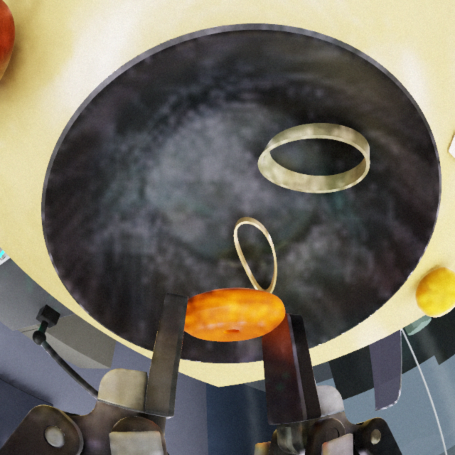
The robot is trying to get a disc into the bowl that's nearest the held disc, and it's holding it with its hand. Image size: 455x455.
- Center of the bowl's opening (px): [262, 291]
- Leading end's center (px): [230, 303]
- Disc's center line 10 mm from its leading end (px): [232, 328]
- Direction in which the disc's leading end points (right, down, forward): [-0.05, -0.74, 0.67]
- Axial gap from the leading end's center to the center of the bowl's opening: 4.1 mm
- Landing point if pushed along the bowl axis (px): [229, 294]
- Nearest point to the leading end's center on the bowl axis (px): [263, 299]
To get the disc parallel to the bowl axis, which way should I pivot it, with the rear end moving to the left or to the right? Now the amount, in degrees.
Right, 2°
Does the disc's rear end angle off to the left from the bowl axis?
Yes
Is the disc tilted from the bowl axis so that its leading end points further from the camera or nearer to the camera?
Nearer
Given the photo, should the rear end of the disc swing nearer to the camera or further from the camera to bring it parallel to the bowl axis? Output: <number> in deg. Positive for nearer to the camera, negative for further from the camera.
10
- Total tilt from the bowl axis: 11°
